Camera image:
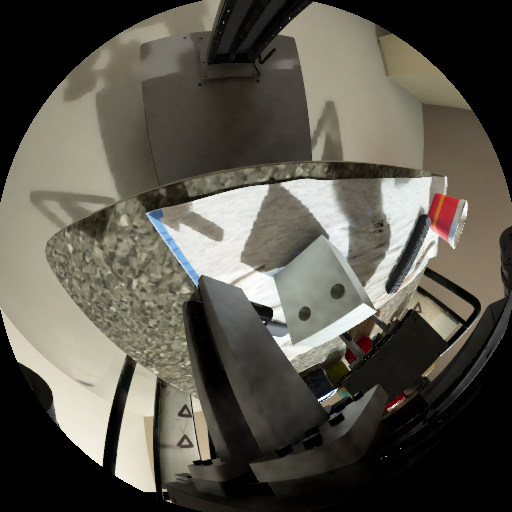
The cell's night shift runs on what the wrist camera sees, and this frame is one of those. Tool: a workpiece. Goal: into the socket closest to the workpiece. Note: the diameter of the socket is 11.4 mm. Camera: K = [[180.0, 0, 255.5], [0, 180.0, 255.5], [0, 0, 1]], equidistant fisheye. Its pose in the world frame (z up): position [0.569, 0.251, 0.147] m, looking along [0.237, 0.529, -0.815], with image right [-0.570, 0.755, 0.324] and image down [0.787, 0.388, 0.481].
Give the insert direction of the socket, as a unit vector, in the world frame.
[0.00, 1.00, 0.00]
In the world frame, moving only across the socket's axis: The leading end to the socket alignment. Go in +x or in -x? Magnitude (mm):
-x, 8.7 mm
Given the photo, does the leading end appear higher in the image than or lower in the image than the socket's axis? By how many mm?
lower, 7.4 mm
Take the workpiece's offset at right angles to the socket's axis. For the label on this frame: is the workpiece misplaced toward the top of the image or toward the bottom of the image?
Bottom
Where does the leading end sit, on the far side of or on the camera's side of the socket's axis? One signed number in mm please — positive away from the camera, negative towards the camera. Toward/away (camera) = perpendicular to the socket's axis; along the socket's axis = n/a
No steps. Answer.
4.5
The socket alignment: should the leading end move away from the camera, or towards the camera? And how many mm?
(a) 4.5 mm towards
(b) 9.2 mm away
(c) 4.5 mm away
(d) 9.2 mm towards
a
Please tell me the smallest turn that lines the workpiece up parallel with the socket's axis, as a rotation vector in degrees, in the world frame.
[0, 0, 0]
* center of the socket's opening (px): [304, 313]
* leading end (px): [268, 314]
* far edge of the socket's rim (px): [298, 312]
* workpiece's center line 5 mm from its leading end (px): [262, 313]
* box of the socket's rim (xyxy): [298, 306, 310, 321]
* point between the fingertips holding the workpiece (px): [212, 298]
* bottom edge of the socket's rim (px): [302, 320]
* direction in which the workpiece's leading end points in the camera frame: [0.75, 0.40, 0.53]
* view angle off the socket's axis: 37°
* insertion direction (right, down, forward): [0.75, 0.39, 0.53]
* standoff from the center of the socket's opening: 31.3 mm
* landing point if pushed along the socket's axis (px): [297, 321]
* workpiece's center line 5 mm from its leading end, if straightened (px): [262, 313]
